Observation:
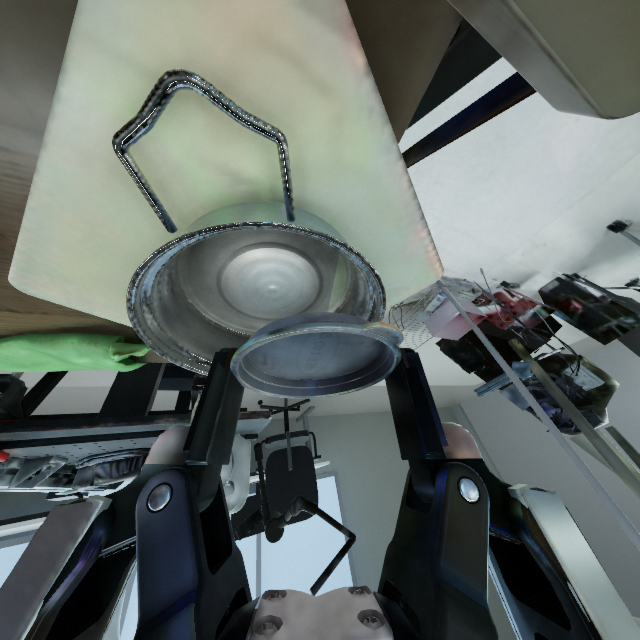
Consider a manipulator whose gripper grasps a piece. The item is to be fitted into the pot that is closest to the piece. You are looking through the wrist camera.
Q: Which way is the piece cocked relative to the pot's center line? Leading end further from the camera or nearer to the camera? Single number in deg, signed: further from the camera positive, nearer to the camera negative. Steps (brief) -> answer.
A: If it were straight, the piece would be seen about 62° from end-on
It's seen about 63° from end-on
Its tail end leans 63 - 62 = 1° further from the camera, so its leading end points nearer to the camera
Answer: -1
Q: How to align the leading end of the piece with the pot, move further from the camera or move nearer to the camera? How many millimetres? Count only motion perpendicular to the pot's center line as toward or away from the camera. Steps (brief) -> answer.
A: Leading end at (316, 354), pot at (274, 334)
Gap along the axis ≈ 10.5 mm
Pushed straight in, it lands at (312, 334)
Its miss has a component of 4.2 px further from the camera
Scale that way ≈ 1.26 px/mm
Offset = 4.2 / 1.26 = 3.3 mm
Answer: 3.3 mm nearer
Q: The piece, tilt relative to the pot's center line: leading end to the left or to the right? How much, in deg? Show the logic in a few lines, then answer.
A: Leading end at (316, 354)
10 mm back along its center line: (317, 376)
If it were straight, that would be at (319, 376)
The difference has a component of 2.0 px to the left
At about 2.47 px/mm, that's 2.0 / 2.47 = 0.8 mm
Its tail end leans asin(0.8 / 10) = 5° that way, so its leading end points to the right
Answer: 5° right
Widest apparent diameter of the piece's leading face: 141 px
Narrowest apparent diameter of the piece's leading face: 67 px
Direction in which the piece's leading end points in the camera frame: [-0.08, -0.80, 0.60]
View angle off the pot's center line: 55°
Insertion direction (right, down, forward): [-0.16, -0.78, 0.61]
